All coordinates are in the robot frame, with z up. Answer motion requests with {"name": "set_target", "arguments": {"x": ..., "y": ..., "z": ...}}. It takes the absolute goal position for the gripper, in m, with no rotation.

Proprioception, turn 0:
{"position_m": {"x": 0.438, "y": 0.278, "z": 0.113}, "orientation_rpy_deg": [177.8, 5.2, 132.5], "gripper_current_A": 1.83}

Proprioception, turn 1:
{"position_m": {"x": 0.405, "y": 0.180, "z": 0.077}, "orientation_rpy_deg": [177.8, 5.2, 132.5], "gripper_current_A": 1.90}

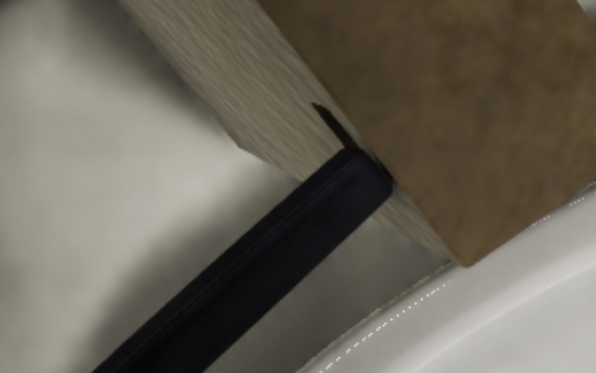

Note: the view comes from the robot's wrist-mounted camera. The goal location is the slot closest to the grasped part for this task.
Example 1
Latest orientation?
[177.8, 5.2, 132.5]

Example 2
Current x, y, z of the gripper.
{"x": 0.405, "y": 0.180, "z": 0.077}

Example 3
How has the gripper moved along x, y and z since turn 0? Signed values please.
{"x": -0.033, "y": -0.098, "z": -0.036}

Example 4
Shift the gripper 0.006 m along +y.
{"name": "set_target", "arguments": {"x": 0.405, "y": 0.186, "z": 0.077}}
